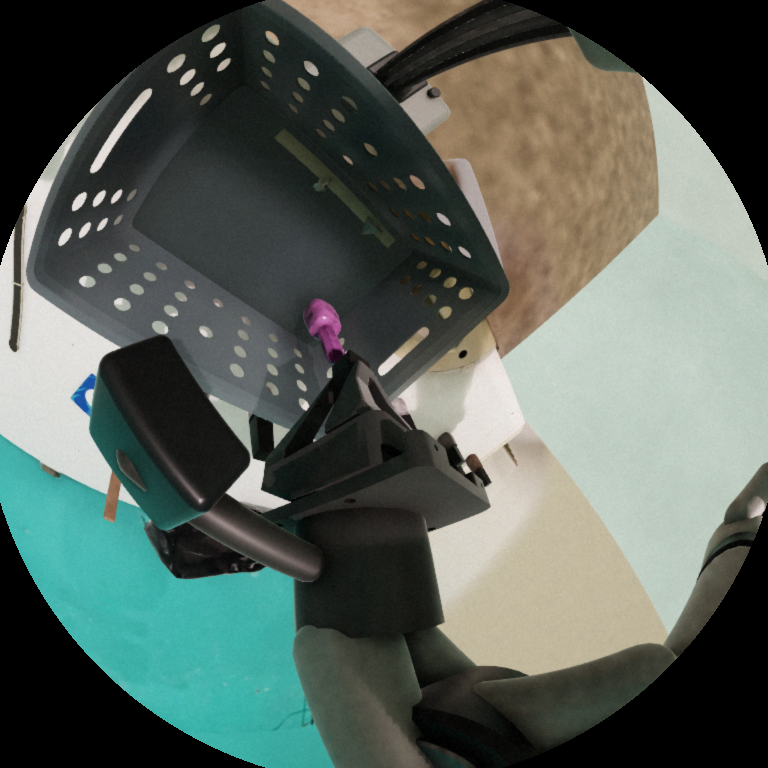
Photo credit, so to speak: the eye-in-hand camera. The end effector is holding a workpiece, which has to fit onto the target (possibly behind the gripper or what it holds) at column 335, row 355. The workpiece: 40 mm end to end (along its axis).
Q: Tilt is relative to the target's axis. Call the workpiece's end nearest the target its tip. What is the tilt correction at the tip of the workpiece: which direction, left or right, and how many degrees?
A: Left, 13°

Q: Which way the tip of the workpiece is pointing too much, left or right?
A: It points too much to the right.

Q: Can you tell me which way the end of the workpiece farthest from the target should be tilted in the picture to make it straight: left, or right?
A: Right

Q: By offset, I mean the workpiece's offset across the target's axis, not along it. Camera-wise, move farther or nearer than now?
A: Farther

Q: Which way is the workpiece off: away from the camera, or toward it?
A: toward

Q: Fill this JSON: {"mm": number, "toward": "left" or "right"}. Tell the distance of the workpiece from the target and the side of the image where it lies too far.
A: {"mm": 8, "toward": "right"}

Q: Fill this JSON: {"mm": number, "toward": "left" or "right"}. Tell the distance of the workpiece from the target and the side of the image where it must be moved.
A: {"mm": 8, "toward": "left"}

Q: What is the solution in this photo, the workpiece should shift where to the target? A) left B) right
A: A
